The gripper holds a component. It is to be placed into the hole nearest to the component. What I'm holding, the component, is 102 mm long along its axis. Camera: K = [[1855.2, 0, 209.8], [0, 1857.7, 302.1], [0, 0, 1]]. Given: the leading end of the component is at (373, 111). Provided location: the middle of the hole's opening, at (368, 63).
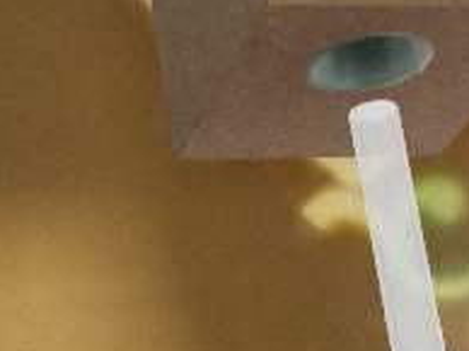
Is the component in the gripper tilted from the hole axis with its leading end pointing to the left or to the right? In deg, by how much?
0 degrees
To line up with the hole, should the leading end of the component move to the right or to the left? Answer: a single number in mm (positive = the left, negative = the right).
-0.4
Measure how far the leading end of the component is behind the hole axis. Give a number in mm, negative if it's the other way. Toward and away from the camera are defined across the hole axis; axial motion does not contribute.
4.7
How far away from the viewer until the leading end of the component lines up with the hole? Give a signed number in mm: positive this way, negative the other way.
-4.7
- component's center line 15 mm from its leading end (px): (400, 257)
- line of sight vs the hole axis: 65 degrees
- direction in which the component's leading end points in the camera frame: [-0.14, -0.94, 0.31]
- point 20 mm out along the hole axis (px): (405, 261)
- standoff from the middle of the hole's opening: 2.9 mm
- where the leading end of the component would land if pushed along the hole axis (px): (368, 84)
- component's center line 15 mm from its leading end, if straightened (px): (399, 257)
